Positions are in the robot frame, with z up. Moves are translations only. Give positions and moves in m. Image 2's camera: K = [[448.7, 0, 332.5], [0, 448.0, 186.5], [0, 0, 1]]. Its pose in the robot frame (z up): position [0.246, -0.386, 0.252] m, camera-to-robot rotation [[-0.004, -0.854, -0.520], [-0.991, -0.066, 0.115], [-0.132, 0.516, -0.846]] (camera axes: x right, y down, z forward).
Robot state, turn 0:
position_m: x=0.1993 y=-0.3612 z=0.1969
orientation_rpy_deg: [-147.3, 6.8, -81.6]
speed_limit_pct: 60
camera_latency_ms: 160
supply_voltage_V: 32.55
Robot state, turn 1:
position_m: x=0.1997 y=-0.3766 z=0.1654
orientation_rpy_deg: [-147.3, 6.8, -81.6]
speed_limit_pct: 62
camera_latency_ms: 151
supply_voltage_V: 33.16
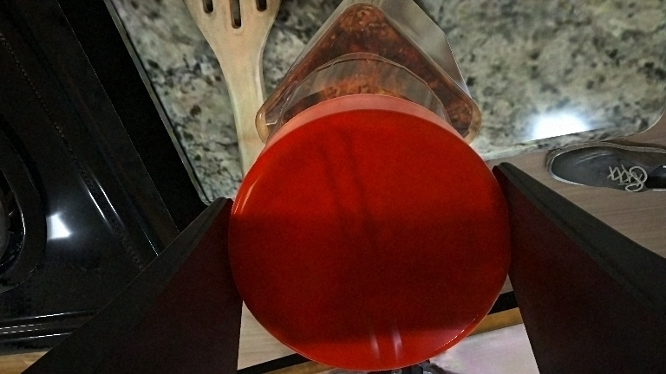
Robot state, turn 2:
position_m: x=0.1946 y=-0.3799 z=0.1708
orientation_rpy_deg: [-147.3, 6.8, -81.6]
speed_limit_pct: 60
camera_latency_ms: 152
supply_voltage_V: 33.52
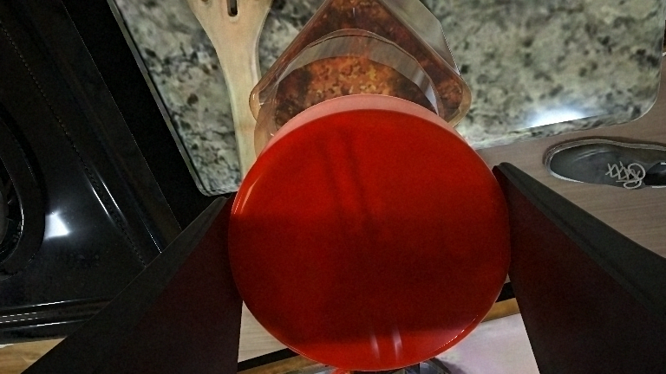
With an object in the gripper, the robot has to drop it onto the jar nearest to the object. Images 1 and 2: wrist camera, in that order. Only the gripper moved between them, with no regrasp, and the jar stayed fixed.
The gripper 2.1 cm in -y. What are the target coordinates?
x=0.1946 y=-0.4009 z=0.1708
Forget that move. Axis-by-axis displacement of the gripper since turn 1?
x=-0.0051 y=-0.0033 z=0.0054
